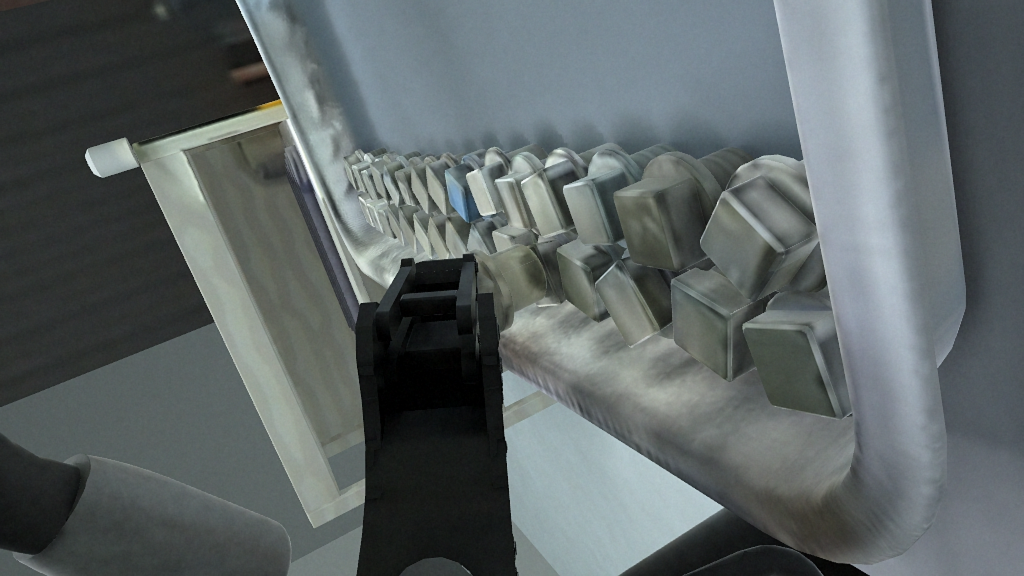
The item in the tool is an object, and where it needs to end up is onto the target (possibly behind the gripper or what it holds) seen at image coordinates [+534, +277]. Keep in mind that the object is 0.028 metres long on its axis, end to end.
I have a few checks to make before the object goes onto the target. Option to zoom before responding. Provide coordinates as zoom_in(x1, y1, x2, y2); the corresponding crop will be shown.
zoom_in(420, 180, 580, 340)
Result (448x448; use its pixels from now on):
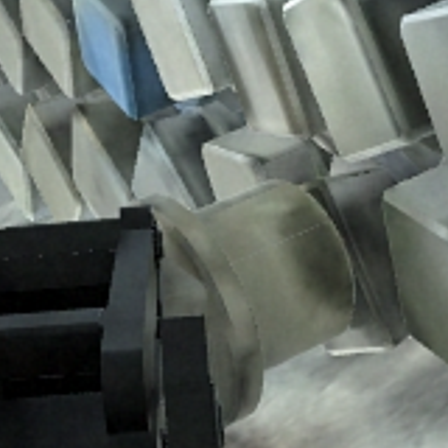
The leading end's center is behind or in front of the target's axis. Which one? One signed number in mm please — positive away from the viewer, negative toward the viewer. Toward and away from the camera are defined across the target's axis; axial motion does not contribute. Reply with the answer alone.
-3
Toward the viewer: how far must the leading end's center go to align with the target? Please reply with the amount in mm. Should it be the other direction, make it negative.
-3
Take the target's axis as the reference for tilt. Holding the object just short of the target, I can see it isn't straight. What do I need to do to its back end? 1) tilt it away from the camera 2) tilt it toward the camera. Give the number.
1
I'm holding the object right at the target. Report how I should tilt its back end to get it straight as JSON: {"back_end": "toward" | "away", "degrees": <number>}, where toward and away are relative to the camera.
{"back_end": "away", "degrees": 8}
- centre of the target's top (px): x=321, y=273
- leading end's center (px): x=308, y=255
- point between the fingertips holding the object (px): x=88, y=323
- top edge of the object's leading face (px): x=273, y=177
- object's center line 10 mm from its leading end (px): x=236, y=288
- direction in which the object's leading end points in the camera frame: [0.82, -0.37, 0.44]
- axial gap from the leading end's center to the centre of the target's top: 2 mm
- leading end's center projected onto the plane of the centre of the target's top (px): x=322, y=249
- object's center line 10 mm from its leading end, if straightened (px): x=232, y=289
